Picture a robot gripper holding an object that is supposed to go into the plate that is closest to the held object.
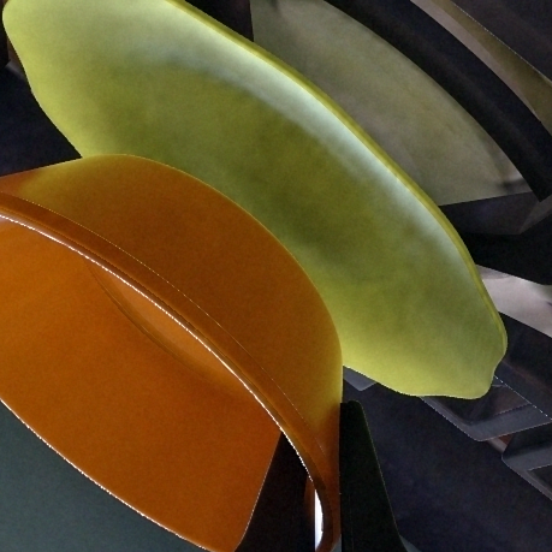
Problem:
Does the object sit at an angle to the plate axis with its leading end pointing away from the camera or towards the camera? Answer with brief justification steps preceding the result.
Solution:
If it were straight, the object would be seen about 73° from end-on
It's seen about 63° from end-on
Its rear end leans 73 - 63 = 10° towards the camera, so its leading end points away from the camera
=> away
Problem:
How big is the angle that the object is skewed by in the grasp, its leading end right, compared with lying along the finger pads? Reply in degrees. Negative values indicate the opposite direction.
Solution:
30
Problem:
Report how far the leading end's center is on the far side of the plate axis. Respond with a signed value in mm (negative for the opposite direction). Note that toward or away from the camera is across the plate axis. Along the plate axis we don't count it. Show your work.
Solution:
Leading end at [205, 280], plate at [241, 208]
Gap along the axis ≈ 14.6 mm
Pushed straight in, it lands at [258, 214]
Its miss has a component of 6.2 px towards the camera
Scale that way ≈ 2.15 px/mm
Offset = 6.2 / 2.15 = 2.9 mm
=> -2.9
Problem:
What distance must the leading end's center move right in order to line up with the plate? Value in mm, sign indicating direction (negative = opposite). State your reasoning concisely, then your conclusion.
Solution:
Leading end at [205, 280], plate at [241, 208]
Gap along the axis ≈ 14.6 mm
Pushed straight in, it lands at [258, 214]
Its miss has a component of 17.5 px right
Scale that way ≈ 6.03 px/mm
Offset = 17.5 / 6.03 = 2.9 mm
=> -2.9
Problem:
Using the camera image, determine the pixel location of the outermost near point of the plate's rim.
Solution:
[306, 123]
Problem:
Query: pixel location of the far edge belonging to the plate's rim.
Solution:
[198, 264]
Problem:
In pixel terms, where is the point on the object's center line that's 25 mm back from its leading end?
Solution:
[112, 394]
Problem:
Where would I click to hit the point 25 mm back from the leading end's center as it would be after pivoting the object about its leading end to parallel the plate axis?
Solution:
[109, 400]
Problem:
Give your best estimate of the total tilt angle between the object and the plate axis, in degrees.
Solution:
11 degrees
